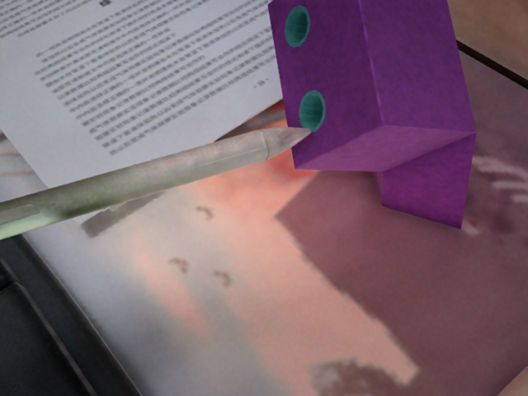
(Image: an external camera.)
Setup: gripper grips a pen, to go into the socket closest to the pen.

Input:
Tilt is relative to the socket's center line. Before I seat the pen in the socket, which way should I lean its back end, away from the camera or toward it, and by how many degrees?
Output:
Toward the camera, by 13 degrees.

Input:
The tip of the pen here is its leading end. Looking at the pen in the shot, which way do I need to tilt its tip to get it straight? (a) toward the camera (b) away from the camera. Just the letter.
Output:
b

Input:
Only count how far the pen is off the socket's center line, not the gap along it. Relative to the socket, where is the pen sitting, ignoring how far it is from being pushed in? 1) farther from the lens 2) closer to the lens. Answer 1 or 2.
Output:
2

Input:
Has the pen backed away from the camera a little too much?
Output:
No

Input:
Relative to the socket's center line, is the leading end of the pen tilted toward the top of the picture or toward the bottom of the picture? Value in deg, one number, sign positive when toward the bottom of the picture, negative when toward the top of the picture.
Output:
-18

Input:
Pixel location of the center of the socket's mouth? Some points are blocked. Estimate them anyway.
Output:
(311, 111)

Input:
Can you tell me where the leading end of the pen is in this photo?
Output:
(309, 130)

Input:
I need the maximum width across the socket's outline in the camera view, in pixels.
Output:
35 px

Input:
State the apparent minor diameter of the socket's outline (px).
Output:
21 px

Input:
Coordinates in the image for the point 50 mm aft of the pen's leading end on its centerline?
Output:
(164, 173)

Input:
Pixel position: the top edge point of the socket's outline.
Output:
(313, 93)

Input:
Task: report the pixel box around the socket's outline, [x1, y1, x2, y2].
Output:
[301, 94, 323, 128]

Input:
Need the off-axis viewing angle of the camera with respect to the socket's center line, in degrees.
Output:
52°

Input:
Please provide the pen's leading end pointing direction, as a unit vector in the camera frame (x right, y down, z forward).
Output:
[0.90, -0.29, 0.33]

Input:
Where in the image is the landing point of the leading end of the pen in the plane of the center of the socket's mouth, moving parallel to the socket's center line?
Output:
(322, 131)
